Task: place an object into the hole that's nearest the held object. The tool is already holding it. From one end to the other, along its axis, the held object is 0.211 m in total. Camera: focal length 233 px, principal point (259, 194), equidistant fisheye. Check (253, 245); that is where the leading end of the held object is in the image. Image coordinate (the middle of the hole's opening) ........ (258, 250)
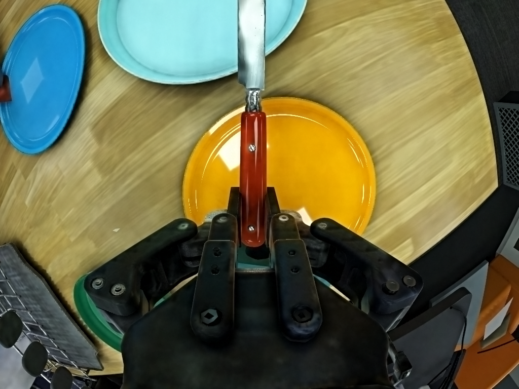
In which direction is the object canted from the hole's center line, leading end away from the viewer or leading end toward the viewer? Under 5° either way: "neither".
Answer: Toward
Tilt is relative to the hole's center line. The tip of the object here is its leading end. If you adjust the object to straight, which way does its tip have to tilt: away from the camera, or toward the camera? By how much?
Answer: Away from the camera, 16 degrees
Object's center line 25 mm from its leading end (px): (252, 212)
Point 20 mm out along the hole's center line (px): (259, 230)
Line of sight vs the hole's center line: 40°
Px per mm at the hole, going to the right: 1.4
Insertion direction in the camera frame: [-0.01, 0.81, 0.59]
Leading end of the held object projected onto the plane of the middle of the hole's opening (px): (253, 250)
